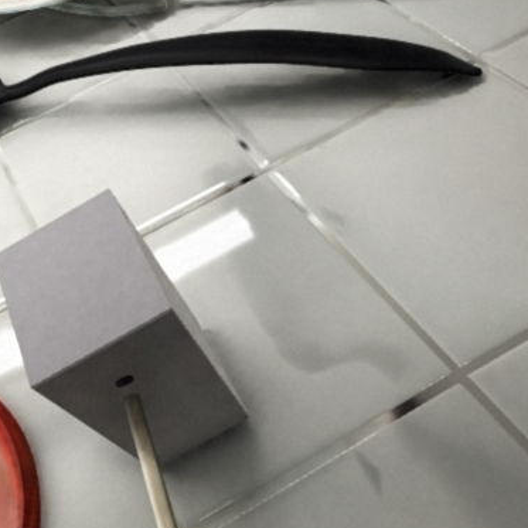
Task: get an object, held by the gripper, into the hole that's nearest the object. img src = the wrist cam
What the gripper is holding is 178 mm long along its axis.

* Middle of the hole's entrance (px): [124, 381]
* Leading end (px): [131, 397]
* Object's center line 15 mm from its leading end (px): [147, 456]
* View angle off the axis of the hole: 64°
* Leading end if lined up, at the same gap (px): [129, 393]
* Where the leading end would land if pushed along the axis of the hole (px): [126, 385]
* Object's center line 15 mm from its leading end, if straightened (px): [154, 453]
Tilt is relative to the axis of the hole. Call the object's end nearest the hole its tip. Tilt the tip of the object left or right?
Left
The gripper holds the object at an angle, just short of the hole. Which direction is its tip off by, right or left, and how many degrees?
Right, 7 degrees
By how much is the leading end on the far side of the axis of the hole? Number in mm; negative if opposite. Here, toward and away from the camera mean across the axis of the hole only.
+2.7
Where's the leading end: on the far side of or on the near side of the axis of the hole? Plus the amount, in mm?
Far side, 2.7 mm
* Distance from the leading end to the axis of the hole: 2.7 mm
